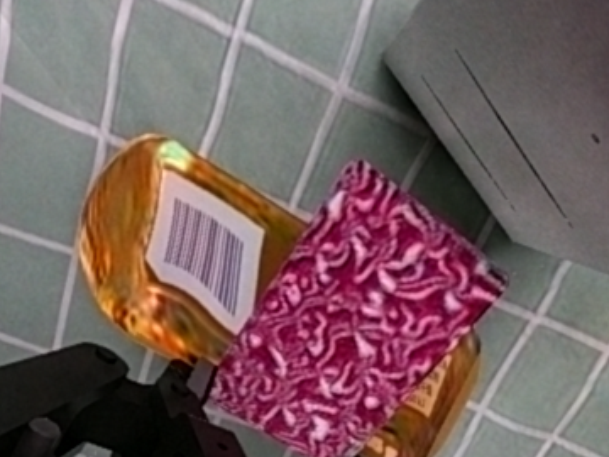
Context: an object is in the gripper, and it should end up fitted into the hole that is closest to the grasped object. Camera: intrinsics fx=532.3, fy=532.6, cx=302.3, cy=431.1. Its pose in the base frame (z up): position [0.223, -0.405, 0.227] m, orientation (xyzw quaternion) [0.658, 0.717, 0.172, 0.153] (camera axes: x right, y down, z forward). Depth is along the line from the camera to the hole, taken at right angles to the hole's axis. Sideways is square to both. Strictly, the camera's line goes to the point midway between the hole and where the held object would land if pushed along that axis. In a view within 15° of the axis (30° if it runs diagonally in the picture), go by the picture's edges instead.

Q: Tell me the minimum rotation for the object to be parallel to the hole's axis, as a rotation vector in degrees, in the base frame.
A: [-5, -5, -13]

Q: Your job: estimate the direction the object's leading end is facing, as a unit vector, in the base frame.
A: [-0.87, 0.48, 0.12]

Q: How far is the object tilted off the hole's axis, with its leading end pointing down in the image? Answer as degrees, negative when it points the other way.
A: -11

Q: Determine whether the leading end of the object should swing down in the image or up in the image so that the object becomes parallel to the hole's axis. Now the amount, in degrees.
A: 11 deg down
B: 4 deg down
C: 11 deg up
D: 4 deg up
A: A

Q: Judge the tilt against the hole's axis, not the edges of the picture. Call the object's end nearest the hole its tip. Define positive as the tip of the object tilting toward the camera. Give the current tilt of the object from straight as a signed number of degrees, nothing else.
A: 10

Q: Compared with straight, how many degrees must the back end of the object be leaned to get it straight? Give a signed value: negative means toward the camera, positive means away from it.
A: -10°

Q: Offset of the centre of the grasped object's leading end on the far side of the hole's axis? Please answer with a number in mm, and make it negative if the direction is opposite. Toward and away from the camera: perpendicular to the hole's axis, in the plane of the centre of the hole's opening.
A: -1.9
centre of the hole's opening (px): (517, 145)
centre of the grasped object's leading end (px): (438, 218)
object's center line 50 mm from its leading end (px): (331, 357)
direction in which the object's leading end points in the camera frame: [0.55, -0.69, -0.47]
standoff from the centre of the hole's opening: 25.7 mm
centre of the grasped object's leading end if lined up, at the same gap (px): (437, 218)
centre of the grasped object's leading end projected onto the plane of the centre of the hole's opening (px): (520, 145)
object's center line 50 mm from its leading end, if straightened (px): (303, 341)
